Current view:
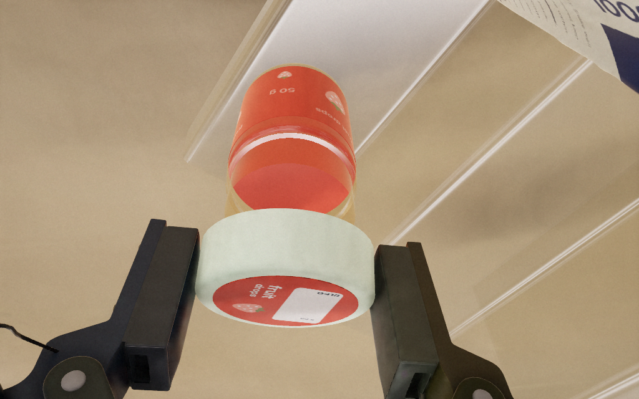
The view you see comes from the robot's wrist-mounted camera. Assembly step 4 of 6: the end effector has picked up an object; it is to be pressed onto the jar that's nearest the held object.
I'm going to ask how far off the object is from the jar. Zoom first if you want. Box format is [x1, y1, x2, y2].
[100, 90, 390, 380]
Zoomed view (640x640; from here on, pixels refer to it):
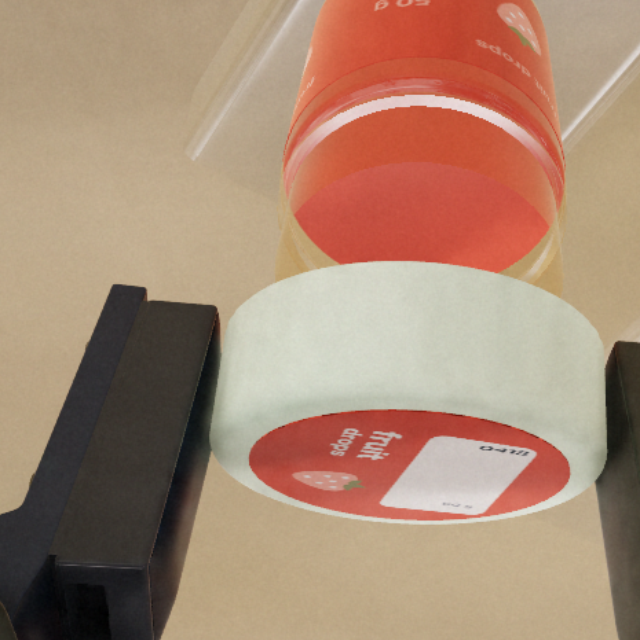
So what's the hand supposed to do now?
Swing the object's tail end 20 deg towards the camera, pivoting on its leading end. Move the object 2.4 mm away from the camera. Then push it straight on.
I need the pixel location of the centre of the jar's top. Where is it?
(419, 282)
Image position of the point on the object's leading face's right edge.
(601, 365)
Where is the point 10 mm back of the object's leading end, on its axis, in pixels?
(412, 418)
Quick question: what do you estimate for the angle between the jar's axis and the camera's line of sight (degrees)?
40
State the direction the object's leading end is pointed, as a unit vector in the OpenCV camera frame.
[0.02, -0.85, 0.53]
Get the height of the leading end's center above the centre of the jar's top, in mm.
19.4
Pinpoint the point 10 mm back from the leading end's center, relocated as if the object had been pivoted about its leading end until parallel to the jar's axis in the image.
(413, 404)
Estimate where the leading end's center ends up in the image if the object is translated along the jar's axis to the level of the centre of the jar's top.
(421, 271)
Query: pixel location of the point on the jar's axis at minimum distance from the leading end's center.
(414, 366)
